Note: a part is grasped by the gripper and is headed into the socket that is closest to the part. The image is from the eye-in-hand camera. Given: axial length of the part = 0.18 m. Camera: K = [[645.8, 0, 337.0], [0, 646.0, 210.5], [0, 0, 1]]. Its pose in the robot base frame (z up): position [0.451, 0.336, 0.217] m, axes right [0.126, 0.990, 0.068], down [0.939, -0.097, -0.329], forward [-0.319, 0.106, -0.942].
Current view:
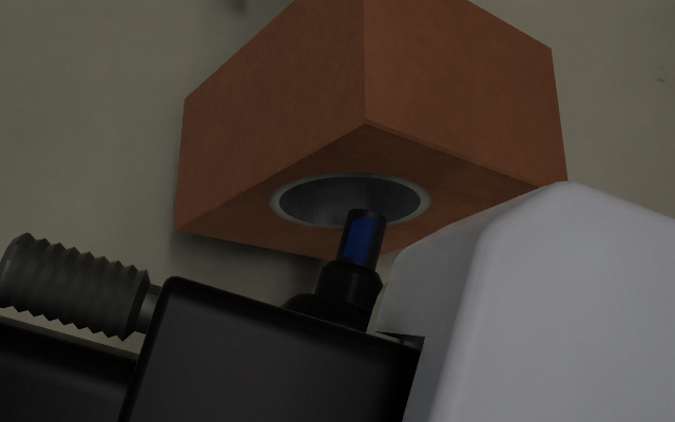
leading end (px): (368, 215)
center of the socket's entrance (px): (349, 204)
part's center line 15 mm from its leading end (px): (353, 271)
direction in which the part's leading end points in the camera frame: [0.26, -0.92, 0.28]
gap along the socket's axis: 3.0 mm
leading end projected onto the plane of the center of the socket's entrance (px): (368, 204)
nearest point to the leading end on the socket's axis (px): (349, 215)
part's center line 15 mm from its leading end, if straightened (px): (369, 273)
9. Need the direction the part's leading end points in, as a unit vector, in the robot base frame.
[-0.92, 0.38, 0.05]
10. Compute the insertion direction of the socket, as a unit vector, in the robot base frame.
[-0.99, 0.13, 0.00]
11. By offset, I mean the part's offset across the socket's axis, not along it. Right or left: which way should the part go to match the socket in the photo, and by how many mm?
Left, 4.8 mm
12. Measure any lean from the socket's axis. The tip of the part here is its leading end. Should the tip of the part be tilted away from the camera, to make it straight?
Yes
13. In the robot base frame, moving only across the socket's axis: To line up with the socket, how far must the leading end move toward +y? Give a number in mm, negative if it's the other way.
-4.7
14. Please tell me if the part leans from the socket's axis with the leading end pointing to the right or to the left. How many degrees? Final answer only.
right, 15°
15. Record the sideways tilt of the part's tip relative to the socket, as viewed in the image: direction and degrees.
Right, 15°
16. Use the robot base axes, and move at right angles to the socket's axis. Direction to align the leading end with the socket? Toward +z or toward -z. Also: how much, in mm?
-z, 0.1 mm
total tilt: 15°
